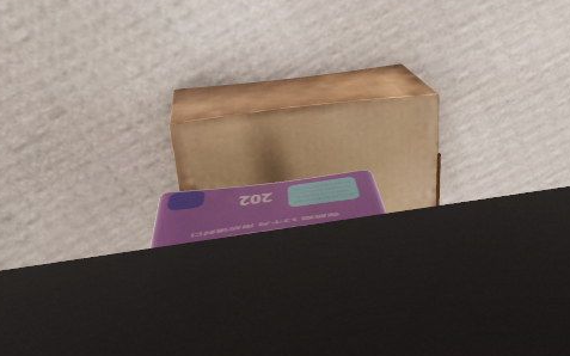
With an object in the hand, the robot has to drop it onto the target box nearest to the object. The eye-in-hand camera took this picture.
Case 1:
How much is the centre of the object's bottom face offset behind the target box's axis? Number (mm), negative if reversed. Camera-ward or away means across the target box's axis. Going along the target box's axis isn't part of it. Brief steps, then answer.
Leading end at (278, 251), target box at (315, 203)
Gap along the axis ≈ 56.8 mm
Pushed straight on, it lands at (266, 180)
Its miss has a component of 34.4 px toward the viewer
Scale that way ≈ 2.06 px/mm
Offset = 34.4 / 2.06 = 16.7 mm
Answer: -16.7
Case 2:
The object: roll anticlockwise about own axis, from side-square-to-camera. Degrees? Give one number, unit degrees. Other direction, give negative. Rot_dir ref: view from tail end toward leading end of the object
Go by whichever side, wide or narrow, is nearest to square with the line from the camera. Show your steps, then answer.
Across its leading end, its midline runs from (180, 265) to (376, 236)
Square to the camera, that would run from (178, 257) to (376, 245)
So it's rolled about 6° anticlockwise
Answer: +6
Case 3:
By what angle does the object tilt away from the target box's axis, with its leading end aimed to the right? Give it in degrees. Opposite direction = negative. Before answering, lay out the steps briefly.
Leading end at (278, 251)
10 mm back along its center line: (279, 269)
If it were straight, that would be at (281, 267)
The difference has a component of 2.4 px to the left
At about 3.07 px/mm, that's 2.4 / 3.07 = 0.8 mm
Its tail end leans asin(0.8 / 10) = 5° that way, so its leading end points to the right
Answer: +5
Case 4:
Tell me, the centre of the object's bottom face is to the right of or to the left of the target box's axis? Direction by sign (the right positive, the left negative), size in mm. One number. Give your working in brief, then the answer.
Leading end at (278, 251), target box at (315, 203)
Gap along the axis ≈ 56.8 mm
Pushed straight on, it lands at (266, 180)
Its miss has a component of 42.2 px to the left
Scale that way ≈ 2.31 px/mm
Offset = 42.2 / 2.31 = 18.3 mm
Answer: -18.3
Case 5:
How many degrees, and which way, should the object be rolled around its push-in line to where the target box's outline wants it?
4° clockwise.
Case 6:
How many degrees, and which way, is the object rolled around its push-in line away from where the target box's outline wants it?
4° counterclockwise.
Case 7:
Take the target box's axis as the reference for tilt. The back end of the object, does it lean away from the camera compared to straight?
Yes
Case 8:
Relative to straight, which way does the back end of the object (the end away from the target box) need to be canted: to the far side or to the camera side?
Camera side
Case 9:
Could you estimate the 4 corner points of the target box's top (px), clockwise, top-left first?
(167, 121), (442, 91), (440, 272), (197, 307)
